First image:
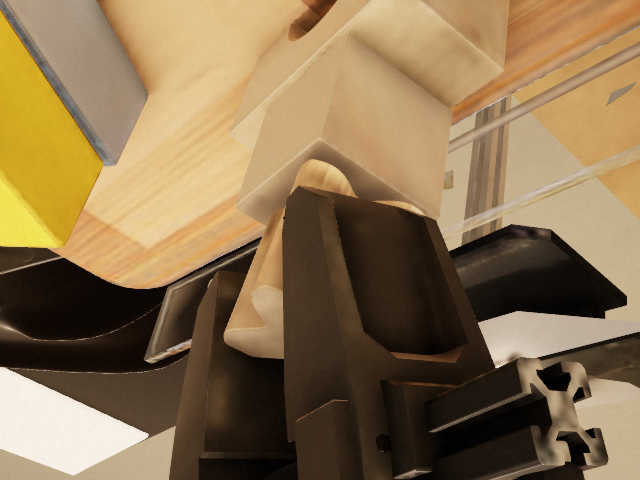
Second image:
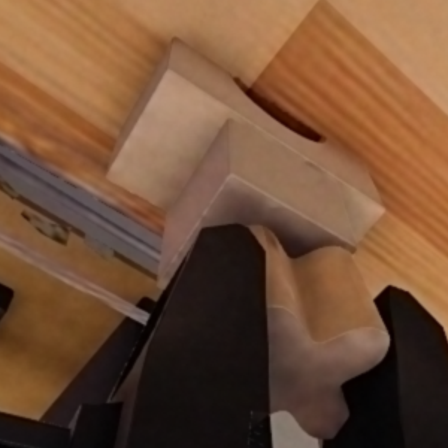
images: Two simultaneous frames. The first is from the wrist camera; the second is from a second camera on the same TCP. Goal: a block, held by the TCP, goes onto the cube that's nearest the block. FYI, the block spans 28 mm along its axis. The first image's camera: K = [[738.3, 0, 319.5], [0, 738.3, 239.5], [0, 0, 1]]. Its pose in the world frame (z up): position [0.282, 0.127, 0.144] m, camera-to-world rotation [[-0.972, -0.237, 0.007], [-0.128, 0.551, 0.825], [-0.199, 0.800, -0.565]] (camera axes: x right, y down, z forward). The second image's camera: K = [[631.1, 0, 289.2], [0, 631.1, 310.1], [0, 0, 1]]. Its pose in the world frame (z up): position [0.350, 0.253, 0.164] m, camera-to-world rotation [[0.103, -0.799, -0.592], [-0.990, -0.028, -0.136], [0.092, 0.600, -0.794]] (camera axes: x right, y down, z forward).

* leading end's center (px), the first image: (344, 219)
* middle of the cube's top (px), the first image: (333, 214)
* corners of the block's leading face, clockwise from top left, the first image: (309, 152), (432, 214), (373, 275), (264, 223)
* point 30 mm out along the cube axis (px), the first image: (300, 350)
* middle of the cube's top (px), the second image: (256, 268)
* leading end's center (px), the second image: (278, 288)
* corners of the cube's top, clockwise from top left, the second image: (230, 172), (361, 248), (278, 346), (152, 287)
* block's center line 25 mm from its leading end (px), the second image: (297, 367)
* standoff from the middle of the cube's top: 3.8 mm
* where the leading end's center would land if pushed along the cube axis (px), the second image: (277, 278)
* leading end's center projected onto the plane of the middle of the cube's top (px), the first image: (347, 203)
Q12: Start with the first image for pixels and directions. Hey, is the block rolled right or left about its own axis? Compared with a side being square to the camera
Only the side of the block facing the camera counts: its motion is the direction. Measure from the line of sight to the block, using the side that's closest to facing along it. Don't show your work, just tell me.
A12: right
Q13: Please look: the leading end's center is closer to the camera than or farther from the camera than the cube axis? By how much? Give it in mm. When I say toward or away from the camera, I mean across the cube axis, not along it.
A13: closer, 4.4 mm
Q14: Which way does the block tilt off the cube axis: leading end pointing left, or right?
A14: right
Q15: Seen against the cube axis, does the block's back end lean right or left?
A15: left
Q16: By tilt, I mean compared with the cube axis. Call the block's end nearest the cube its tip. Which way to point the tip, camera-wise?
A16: Toward the camera.
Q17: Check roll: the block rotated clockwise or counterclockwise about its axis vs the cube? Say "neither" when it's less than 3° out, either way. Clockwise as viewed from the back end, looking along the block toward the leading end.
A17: counterclockwise
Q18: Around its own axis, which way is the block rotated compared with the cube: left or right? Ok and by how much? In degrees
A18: left, 14°
